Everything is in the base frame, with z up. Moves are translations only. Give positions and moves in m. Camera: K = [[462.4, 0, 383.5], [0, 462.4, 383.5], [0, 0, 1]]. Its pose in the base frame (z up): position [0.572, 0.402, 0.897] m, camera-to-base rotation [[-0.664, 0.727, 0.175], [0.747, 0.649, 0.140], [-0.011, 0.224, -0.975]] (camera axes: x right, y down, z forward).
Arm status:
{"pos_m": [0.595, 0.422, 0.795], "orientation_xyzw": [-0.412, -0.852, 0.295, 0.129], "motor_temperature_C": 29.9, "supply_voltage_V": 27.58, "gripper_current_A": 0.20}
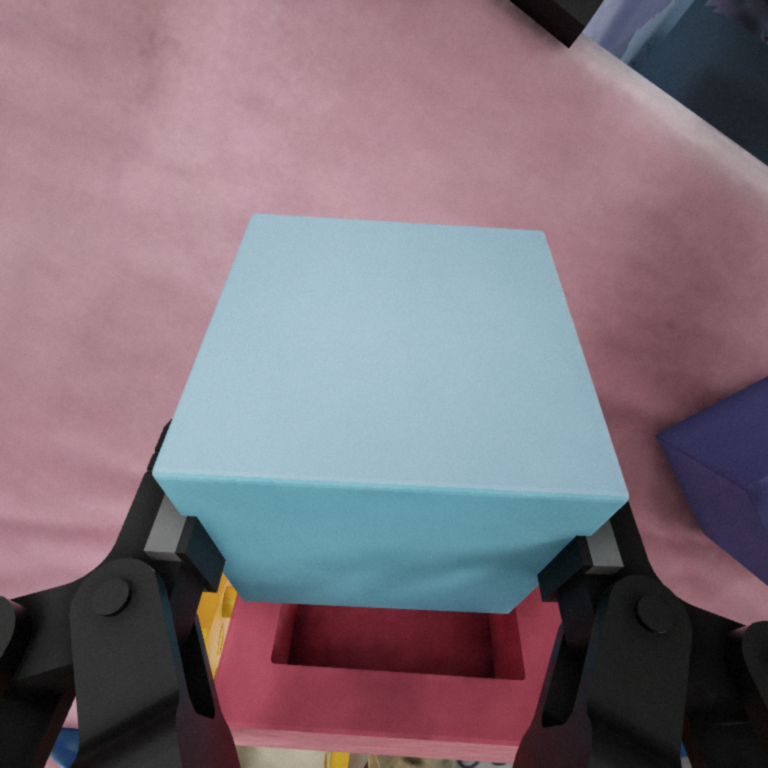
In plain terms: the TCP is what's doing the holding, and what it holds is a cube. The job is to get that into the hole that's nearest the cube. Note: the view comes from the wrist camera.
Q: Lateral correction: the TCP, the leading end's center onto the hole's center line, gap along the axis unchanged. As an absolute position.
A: [0.593, 0.431, 0.801]
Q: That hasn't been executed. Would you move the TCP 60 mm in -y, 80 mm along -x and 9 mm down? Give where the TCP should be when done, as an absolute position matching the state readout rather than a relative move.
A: [0.515, 0.362, 0.786]
